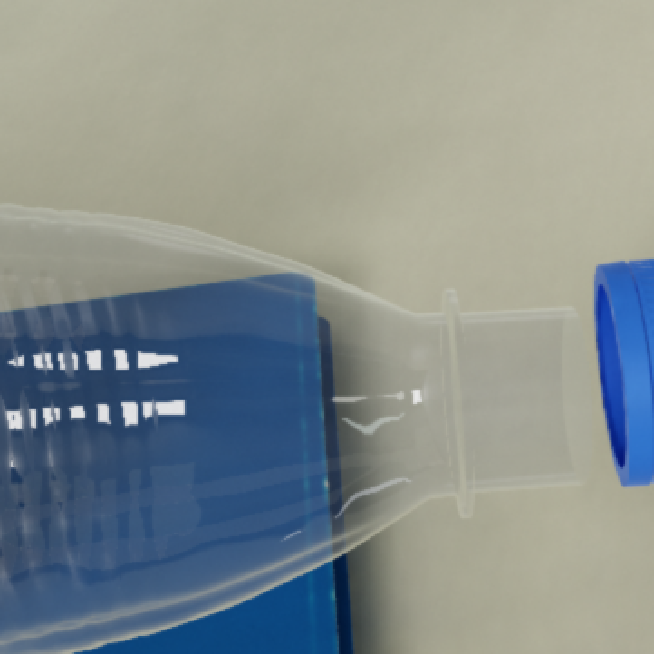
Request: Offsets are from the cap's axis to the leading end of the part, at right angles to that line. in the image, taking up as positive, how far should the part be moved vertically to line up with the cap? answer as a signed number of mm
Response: +2.1 mm

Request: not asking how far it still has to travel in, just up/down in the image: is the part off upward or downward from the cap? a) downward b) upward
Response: a

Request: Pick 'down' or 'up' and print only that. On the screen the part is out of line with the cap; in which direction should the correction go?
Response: up

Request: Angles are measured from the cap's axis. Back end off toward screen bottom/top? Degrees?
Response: Toward screen top, 3°

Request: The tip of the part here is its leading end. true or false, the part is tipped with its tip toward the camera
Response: false

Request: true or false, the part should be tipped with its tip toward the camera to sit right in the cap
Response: true
